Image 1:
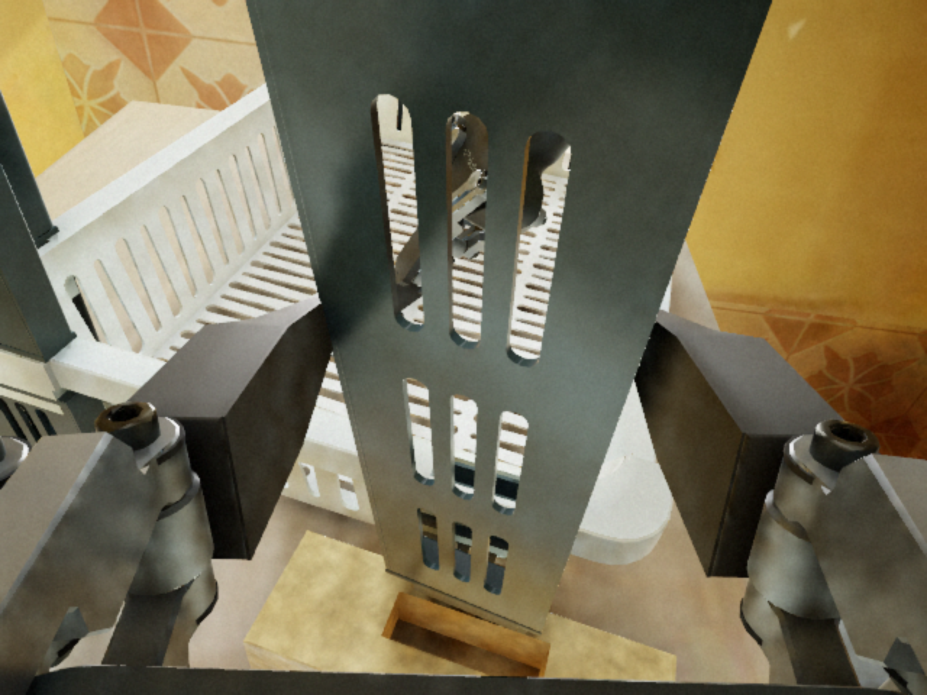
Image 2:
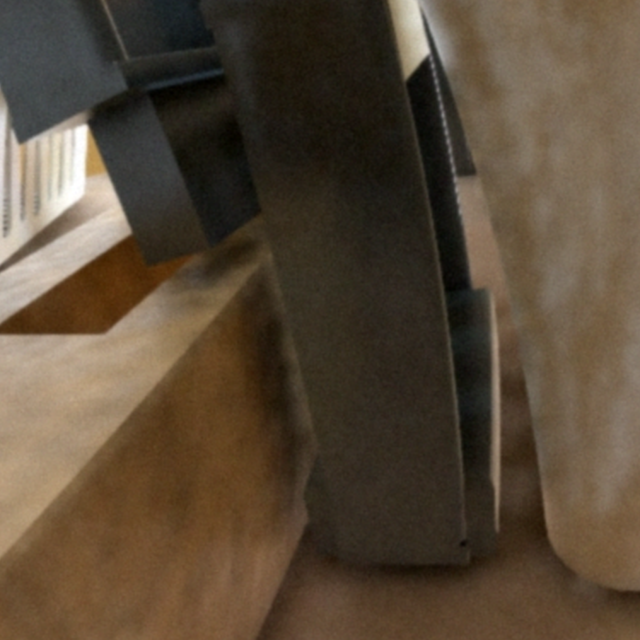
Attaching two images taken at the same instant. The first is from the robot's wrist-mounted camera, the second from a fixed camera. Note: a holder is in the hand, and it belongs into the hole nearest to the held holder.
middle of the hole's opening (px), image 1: x=466, y=639
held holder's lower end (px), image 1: x=468, y=598
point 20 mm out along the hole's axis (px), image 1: x=472, y=612
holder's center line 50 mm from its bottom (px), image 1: x=471, y=543
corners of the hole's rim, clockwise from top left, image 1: x=399, y=591, x=550, y=643, x=540, y=693, x=380, y=636
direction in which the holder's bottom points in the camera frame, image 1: [-0.01, 0.63, 0.78]
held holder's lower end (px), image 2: x=247, y=209
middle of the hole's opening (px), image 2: x=156, y=245
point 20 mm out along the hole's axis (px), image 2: x=122, y=105
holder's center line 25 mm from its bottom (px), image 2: x=178, y=37
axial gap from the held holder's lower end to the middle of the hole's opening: 2.7 mm
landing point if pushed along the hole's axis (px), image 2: x=251, y=228
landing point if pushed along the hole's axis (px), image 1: x=468, y=602
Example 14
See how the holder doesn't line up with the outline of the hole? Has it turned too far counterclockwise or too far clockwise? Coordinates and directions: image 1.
clockwise
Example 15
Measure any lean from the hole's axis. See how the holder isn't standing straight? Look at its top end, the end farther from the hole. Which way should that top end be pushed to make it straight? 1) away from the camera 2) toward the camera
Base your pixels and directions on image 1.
1
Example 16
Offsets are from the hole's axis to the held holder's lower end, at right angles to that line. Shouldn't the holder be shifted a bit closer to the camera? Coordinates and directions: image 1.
Yes
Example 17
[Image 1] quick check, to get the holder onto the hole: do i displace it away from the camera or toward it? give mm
toward the camera, 13.4 mm
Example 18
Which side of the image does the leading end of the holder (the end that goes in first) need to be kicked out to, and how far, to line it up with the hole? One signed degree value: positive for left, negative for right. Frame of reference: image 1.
3°
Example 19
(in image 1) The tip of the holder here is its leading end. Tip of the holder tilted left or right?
Right
